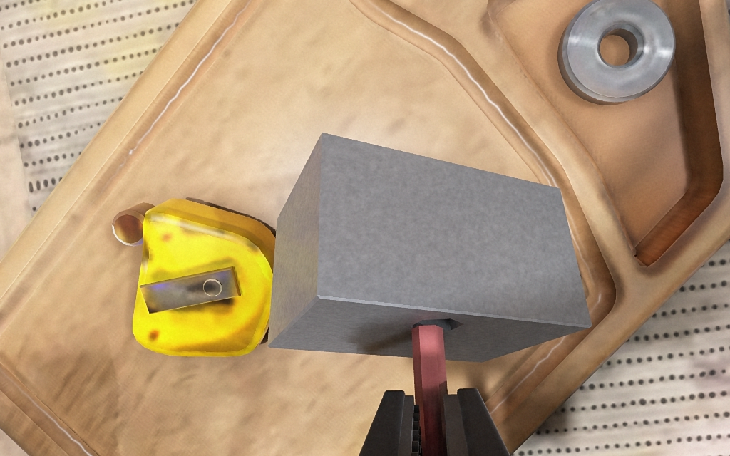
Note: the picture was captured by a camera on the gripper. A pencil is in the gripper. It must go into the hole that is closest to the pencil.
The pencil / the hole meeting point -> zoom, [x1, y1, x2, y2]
[350, 286, 520, 456]
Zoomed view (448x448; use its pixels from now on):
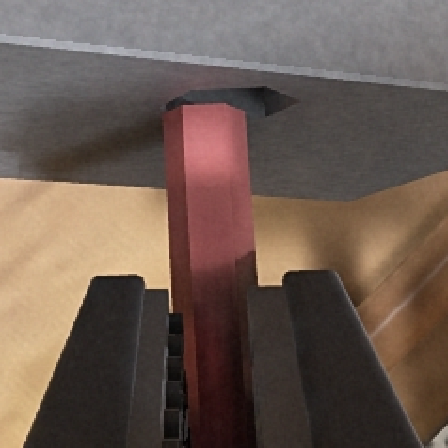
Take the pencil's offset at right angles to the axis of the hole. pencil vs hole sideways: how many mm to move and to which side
2 mm, right
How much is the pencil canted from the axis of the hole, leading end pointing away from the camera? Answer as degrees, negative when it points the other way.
-1
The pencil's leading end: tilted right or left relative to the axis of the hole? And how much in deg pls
1° right
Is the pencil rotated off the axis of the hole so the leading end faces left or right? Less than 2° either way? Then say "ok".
ok
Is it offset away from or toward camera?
Away
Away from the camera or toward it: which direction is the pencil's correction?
Toward the camera.
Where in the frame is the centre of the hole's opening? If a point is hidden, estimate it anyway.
(229, 104)
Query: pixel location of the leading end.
(203, 112)
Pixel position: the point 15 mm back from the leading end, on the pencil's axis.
(214, 282)
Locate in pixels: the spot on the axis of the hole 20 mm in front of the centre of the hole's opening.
(250, 338)
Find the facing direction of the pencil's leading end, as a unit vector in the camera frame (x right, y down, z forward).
[-0.01, -0.90, 0.43]
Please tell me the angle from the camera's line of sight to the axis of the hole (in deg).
75
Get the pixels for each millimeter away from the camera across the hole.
2.8
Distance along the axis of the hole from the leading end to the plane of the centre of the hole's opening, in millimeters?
0 mm
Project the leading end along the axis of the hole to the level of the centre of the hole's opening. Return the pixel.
(203, 112)
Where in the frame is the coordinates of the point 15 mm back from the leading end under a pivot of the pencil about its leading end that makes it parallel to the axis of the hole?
(216, 281)
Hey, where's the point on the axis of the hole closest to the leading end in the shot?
(229, 105)
